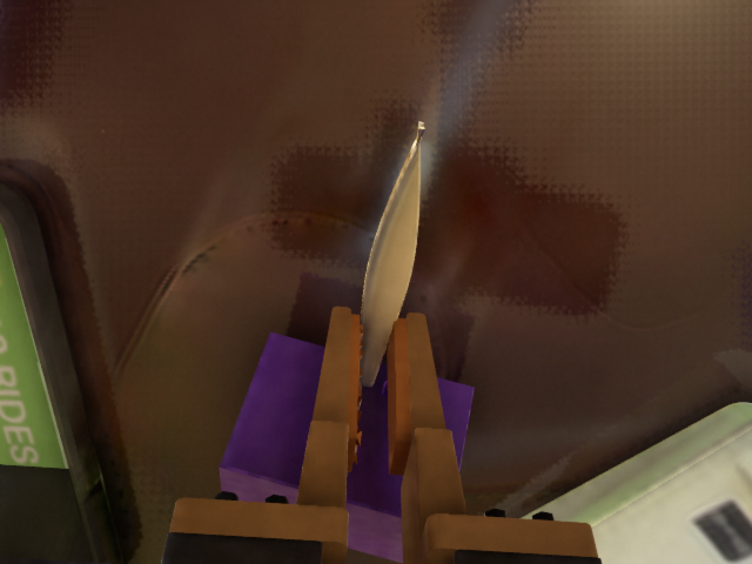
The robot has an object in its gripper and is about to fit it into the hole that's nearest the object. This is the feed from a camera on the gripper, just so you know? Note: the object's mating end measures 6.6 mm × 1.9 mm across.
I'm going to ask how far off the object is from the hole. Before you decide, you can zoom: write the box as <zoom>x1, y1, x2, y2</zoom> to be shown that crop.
<zoom>260, 240, 480, 460</zoom>
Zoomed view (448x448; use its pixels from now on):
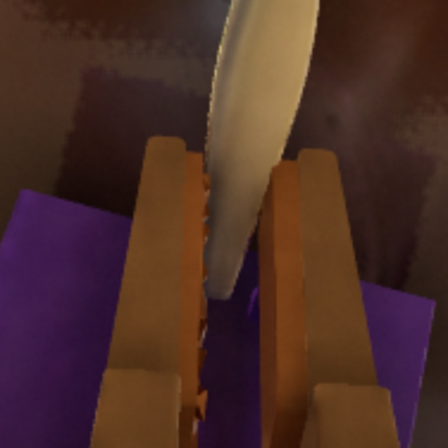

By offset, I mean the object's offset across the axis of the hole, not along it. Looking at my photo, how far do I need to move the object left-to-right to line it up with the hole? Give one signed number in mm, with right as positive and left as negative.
+9.5 mm

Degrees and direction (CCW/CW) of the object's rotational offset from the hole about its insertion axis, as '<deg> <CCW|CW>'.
9.3 CCW

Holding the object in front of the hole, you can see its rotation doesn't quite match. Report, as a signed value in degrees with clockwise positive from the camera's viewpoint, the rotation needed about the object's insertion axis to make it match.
+9.3 degrees

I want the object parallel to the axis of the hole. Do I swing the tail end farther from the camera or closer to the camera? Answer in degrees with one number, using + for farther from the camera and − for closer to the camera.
-18.1

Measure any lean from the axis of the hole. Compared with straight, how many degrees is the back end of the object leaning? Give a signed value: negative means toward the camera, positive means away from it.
+18.1°

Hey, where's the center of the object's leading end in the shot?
[211, 293]

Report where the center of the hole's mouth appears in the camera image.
[287, 311]

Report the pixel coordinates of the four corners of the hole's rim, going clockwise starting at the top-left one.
[254, 284], [329, 304], [322, 340], [245, 319]

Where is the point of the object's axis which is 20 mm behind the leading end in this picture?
[240, 165]

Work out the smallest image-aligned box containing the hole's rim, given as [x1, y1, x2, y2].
[245, 284, 329, 340]

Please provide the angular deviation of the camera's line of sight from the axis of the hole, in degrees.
28.7

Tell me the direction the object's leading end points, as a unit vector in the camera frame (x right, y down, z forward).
[-0.17, 0.80, 0.58]

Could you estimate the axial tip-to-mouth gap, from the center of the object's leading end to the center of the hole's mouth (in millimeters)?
3.1

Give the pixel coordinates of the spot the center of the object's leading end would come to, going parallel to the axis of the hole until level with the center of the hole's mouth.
[208, 305]

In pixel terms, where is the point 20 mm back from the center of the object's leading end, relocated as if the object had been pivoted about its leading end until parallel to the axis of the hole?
[232, 207]

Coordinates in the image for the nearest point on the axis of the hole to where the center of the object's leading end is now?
[291, 300]
